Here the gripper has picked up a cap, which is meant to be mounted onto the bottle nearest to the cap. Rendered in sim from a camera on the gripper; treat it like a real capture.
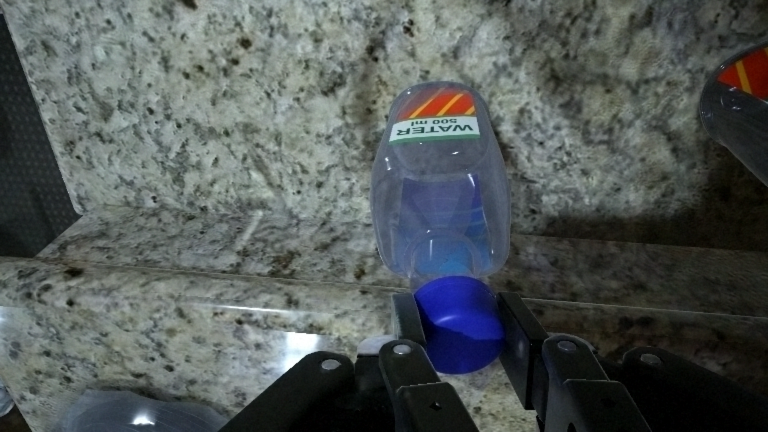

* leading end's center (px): [451, 307]
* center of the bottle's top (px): [442, 286]
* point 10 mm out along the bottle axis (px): [442, 303]
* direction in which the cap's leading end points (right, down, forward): [-0.03, -0.56, 0.83]
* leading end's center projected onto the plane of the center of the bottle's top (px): [451, 280]

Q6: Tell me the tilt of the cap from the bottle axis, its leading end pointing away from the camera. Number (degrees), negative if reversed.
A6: -3

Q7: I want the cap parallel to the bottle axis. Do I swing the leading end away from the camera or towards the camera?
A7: away

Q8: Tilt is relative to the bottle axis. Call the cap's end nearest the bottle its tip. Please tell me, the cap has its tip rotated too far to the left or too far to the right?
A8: Too far to the left.

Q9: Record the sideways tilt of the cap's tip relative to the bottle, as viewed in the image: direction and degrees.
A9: Left, 7°

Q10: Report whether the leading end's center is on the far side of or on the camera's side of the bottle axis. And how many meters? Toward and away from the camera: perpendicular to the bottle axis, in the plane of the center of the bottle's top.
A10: camera's side, 0.003 m
